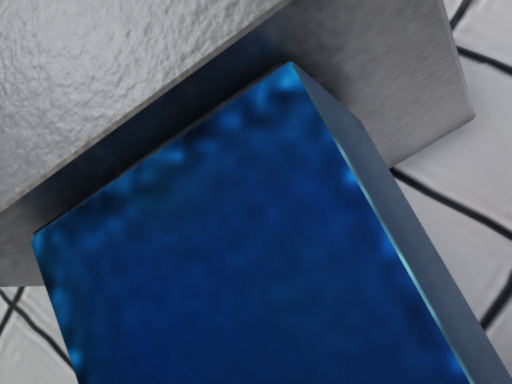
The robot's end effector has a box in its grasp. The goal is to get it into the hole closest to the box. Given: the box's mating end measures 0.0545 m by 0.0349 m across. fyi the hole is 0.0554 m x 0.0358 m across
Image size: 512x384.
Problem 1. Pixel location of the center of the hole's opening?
(203, 171)

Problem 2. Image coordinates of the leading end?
(203, 169)

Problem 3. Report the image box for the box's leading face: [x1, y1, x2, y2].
[26, 49, 354, 244]

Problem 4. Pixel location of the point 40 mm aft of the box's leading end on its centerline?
(300, 378)

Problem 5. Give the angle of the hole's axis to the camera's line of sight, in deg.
67°

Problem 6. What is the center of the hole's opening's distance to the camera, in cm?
10.8 cm

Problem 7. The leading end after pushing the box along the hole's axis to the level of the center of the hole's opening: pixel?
(200, 163)

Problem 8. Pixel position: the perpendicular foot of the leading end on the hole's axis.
(206, 177)

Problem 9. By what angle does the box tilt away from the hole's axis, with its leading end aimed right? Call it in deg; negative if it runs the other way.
-1

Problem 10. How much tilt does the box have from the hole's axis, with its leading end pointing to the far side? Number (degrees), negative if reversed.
0

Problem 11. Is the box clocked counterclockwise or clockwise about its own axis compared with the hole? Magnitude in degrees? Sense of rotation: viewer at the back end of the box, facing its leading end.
clockwise, 1°

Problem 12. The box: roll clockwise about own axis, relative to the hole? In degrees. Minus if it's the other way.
+1

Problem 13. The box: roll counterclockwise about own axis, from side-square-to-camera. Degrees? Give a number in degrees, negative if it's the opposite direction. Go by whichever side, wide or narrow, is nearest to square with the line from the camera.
+22

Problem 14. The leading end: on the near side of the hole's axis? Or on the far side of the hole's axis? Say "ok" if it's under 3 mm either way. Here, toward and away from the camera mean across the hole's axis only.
near side

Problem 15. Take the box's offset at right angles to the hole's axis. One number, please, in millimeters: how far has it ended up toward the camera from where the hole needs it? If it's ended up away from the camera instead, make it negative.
+4.4 mm
